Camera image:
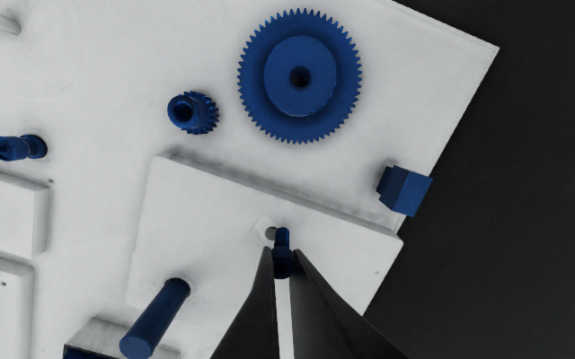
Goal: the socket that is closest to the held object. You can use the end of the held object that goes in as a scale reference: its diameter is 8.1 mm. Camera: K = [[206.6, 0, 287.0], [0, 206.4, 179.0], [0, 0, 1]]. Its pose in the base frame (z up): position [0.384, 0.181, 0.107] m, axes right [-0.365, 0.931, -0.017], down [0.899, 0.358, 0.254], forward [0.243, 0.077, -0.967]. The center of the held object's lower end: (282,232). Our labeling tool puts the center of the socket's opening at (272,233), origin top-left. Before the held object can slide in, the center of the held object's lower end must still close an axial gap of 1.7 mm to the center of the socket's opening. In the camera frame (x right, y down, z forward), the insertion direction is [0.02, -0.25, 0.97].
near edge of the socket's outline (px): (273,226)
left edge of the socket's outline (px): (264,232)
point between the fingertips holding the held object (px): (279,252)
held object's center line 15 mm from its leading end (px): (281,249)
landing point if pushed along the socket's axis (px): (282,231)
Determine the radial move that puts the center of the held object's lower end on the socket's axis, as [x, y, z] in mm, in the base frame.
[3.7, -5.0, 0.0]
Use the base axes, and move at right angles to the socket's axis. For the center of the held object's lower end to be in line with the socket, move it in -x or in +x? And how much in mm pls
4 mm +x
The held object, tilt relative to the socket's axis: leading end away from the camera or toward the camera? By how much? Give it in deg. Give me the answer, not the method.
4° toward
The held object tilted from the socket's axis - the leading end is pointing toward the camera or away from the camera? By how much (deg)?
4° toward
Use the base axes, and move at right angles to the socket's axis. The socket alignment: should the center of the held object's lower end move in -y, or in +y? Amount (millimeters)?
5 mm -y
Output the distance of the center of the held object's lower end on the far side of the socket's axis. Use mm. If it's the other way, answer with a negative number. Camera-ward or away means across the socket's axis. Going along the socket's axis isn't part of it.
-2
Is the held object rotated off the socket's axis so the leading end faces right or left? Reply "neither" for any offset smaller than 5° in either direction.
neither
